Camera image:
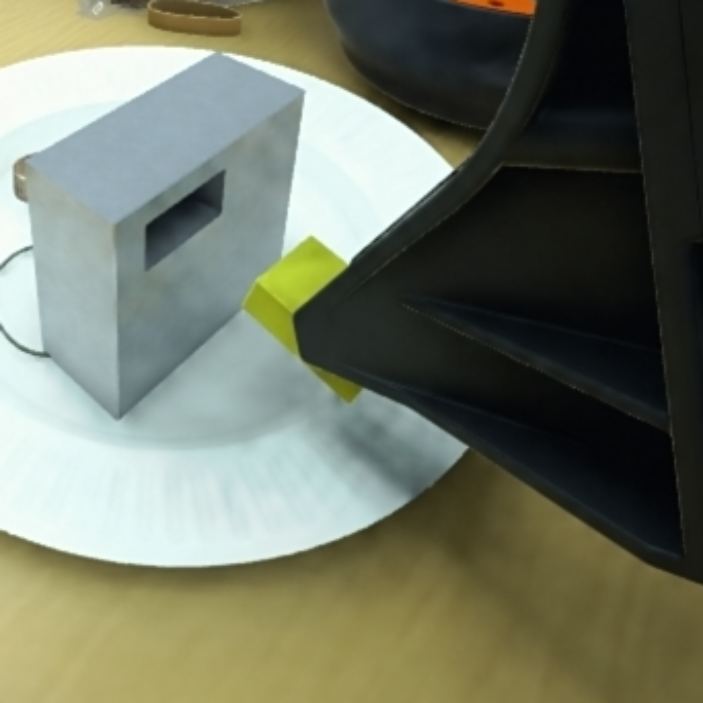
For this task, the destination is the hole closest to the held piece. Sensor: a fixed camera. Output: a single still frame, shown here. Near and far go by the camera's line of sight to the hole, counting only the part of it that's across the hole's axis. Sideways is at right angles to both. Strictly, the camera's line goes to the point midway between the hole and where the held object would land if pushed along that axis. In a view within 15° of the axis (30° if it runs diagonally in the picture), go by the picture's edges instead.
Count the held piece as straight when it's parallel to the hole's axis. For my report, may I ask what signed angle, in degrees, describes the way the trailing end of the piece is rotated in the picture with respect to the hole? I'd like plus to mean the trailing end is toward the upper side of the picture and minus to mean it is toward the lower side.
-8.7°
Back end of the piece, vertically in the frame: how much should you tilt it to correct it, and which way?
8.7°, up
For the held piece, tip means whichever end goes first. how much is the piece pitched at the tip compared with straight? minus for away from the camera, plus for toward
+11.4°
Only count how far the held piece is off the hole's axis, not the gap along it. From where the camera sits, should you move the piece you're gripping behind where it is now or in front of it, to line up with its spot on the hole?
In front
